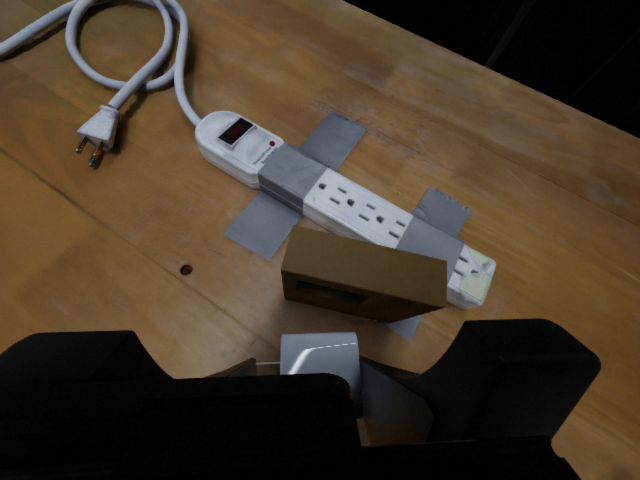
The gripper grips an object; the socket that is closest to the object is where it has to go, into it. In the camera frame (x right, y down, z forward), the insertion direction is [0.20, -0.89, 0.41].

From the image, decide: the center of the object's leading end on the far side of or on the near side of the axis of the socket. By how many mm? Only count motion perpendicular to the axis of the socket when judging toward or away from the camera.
Unclear from this view: probably between 1.0 mm to the near side and 11.0 mm to the far side. A closer look or another angle would help.
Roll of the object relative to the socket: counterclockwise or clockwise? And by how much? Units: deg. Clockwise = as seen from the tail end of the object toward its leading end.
Counterclockwise, 3°
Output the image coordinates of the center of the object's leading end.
(318, 333)
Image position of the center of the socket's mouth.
(329, 293)
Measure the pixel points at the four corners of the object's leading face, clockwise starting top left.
(281, 333), (355, 331), (350, 333), (284, 335)
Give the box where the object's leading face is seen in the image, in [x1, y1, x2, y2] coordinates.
[281, 331, 355, 335]
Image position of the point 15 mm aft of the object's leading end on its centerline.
(319, 361)
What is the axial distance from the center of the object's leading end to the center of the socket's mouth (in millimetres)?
23.5 mm
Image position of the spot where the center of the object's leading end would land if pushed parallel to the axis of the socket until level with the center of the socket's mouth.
(325, 294)
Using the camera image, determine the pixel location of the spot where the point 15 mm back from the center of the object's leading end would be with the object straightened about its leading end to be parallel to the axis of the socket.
(312, 361)
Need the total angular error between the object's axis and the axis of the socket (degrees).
14°
